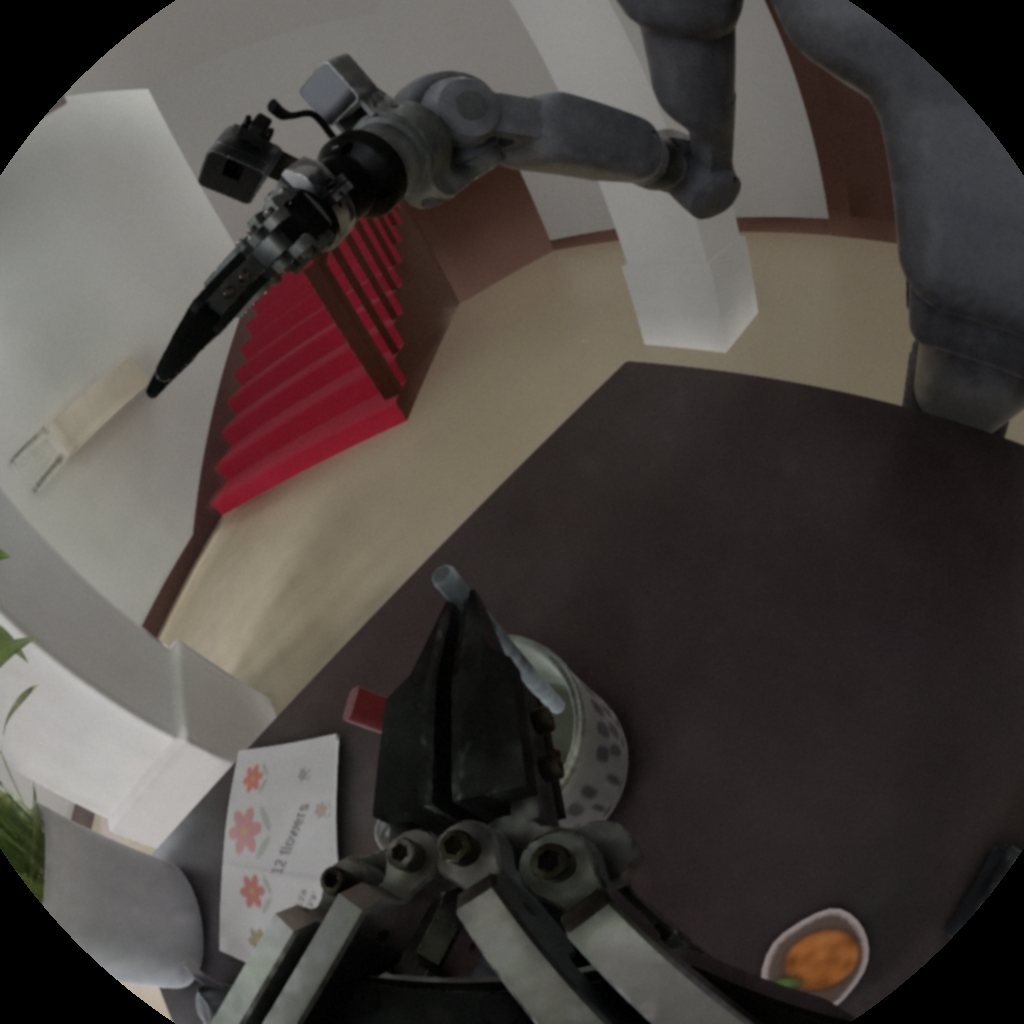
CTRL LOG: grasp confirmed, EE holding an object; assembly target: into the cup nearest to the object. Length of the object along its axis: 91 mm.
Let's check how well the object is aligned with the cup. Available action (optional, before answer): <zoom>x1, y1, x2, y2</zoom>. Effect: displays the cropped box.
<zoom>240, 420, 790, 970</zoom>
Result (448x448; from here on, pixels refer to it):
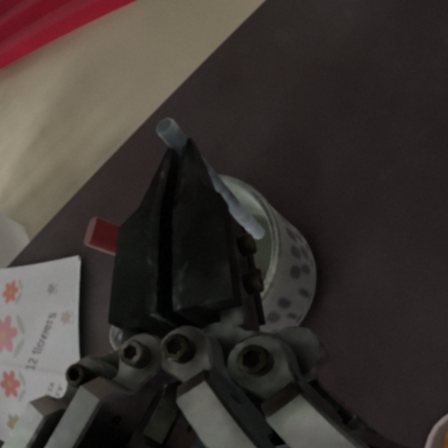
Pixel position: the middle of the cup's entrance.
[191, 251]
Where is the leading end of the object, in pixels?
[259, 233]
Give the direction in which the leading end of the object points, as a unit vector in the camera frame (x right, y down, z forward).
[0.39, 0.69, 0.61]
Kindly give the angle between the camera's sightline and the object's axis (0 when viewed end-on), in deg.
27°
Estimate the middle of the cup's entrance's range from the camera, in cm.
19.2 cm
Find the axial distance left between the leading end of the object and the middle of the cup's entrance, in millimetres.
4.4 mm
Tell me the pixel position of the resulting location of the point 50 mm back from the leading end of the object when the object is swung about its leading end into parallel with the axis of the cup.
[220, 192]
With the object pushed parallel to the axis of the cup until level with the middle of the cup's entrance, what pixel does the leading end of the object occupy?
[261, 236]
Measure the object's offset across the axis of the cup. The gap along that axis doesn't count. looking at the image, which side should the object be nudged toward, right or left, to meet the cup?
left
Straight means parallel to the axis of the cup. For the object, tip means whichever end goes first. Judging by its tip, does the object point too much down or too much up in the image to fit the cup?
down
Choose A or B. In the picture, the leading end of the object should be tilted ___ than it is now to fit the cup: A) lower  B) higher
B
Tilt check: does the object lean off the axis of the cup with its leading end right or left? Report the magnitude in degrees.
Right, 1°
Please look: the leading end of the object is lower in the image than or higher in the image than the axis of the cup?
Higher
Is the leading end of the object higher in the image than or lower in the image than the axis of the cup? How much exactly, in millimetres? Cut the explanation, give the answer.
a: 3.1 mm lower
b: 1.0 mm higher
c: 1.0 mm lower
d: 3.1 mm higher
d
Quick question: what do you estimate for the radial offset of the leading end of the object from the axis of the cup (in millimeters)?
39.4 mm
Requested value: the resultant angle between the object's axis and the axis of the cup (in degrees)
2°
